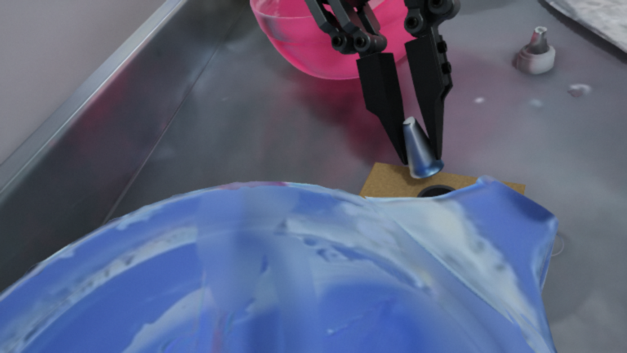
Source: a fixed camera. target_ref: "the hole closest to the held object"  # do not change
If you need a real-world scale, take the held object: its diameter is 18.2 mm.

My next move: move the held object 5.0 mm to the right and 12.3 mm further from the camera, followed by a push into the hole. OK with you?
No. That move goes the wrong way. Tilt the held object's top 14.1 degrees to the right and 16.1 degrees nearer to the camera, pivoting on its bottom. Shift the held object 5.0 mm to the right and 12.3 mm nearer to the camera. Then guide it straight in.

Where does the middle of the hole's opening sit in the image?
(438, 201)

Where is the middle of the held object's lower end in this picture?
(426, 169)

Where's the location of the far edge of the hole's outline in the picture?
(437, 187)

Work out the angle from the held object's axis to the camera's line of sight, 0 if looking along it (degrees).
62.1

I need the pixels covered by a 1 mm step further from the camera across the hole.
1.5

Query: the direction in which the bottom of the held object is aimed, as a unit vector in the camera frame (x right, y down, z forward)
[0.42, 0.82, 0.38]

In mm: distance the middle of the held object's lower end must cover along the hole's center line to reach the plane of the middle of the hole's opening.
12.3 mm

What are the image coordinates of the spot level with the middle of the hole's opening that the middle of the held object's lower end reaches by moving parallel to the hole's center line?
(428, 184)

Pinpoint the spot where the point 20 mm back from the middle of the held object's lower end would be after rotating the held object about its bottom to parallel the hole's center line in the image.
(424, 140)

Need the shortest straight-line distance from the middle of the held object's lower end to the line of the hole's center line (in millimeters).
13.3
